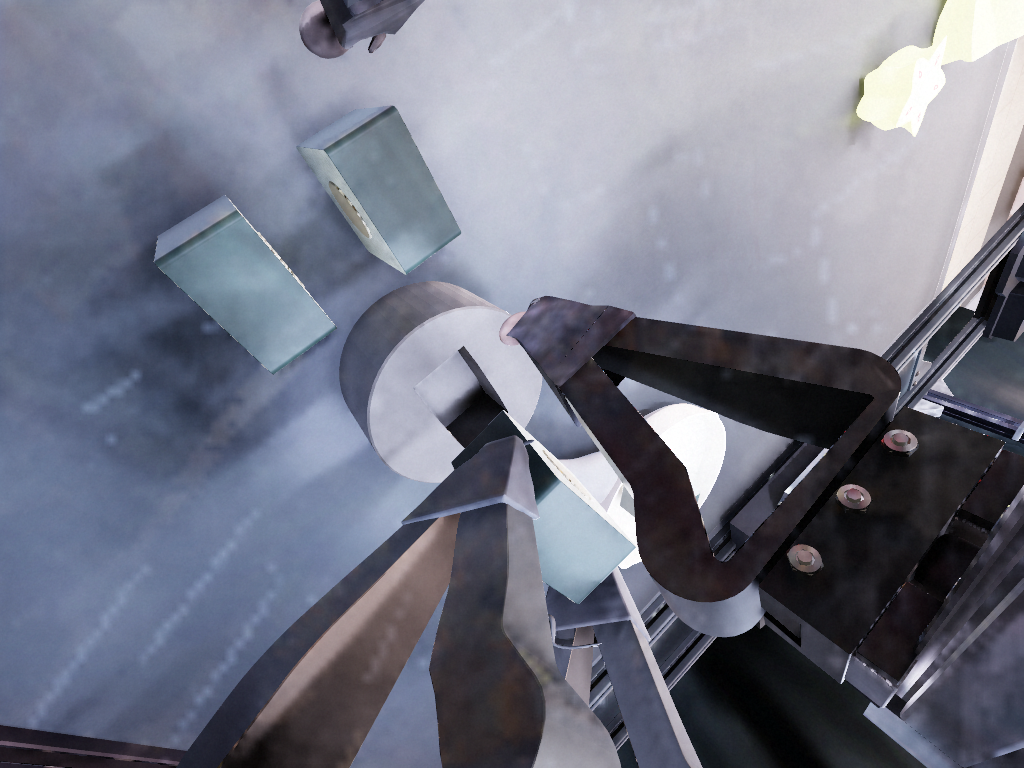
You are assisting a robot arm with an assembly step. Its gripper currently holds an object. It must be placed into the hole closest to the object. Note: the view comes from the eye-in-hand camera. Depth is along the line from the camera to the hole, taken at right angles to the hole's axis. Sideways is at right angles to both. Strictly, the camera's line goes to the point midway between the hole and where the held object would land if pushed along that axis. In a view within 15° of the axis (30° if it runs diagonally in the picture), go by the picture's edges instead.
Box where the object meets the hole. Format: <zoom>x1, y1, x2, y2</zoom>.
<zoom>330, 210, 700, 580</zoom>
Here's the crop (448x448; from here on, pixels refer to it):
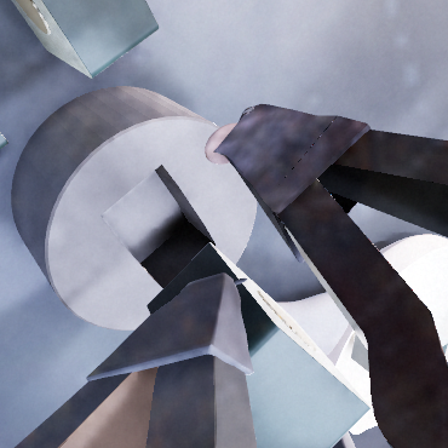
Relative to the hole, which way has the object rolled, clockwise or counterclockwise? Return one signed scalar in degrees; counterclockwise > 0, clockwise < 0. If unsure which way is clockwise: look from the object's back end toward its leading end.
+10.0
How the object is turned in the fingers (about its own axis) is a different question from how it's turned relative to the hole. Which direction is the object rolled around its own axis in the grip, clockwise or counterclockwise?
Counterclockwise
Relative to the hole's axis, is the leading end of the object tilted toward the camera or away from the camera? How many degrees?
12.3° away
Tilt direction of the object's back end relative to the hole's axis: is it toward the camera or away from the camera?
Toward
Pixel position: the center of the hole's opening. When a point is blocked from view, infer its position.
(163, 231)
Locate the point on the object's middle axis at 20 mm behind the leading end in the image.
(256, 358)
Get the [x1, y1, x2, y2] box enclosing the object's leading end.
[145, 239, 293, 373]
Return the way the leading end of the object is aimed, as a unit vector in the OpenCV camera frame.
[-0.35, -0.36, 0.86]
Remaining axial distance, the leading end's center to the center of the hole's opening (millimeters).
37.2 mm
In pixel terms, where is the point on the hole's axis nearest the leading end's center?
(232, 296)
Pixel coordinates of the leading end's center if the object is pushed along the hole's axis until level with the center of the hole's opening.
(156, 243)
